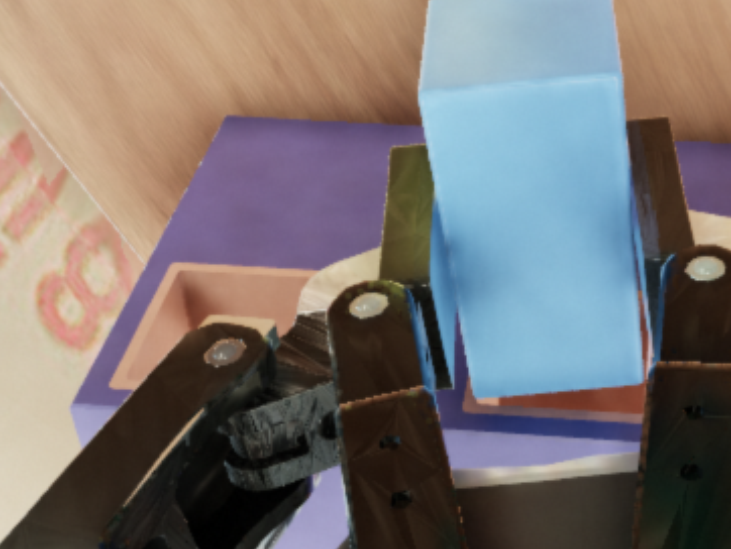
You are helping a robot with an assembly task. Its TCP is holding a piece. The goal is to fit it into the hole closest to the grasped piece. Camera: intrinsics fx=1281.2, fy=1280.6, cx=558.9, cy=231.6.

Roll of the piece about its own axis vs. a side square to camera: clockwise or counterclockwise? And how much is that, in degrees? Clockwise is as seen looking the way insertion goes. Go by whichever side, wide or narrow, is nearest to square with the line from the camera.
clockwise, 3 deg
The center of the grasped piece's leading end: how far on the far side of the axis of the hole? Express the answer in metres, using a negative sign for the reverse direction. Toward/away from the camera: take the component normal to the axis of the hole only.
0.000
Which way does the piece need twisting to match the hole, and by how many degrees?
Clockwise, 6°
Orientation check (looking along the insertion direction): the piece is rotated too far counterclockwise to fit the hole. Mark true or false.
True
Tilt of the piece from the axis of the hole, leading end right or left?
right
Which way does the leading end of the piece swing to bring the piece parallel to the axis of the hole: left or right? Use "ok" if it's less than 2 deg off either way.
left
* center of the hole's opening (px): [568, 348]
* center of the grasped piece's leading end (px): [556, 334]
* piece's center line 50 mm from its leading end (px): [525, 91]
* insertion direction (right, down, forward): [-0.01, 0.79, 0.61]
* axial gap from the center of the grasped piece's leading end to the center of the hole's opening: 0.003 m
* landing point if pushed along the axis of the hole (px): [556, 349]
